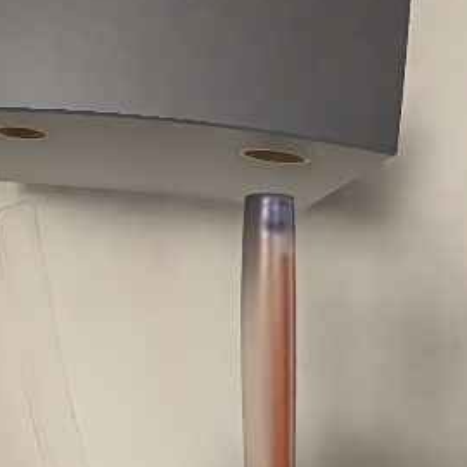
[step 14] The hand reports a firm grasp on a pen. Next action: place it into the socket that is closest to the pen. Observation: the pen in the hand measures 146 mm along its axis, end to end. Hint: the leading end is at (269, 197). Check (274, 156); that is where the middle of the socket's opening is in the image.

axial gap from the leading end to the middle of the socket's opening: 7.5 mm

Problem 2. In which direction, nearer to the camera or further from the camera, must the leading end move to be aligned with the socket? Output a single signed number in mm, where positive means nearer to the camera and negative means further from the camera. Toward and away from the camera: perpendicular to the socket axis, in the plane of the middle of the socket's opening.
1.5
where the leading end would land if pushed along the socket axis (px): (274, 158)

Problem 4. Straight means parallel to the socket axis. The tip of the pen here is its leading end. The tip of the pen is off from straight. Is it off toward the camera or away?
away

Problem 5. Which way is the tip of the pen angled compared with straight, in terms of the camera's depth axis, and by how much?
Away from the camera, 4°
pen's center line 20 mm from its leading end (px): (269, 303)
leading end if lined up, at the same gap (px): (269, 195)

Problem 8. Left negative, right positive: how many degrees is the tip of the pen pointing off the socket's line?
-7°

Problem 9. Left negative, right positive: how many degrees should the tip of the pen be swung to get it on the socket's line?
7°
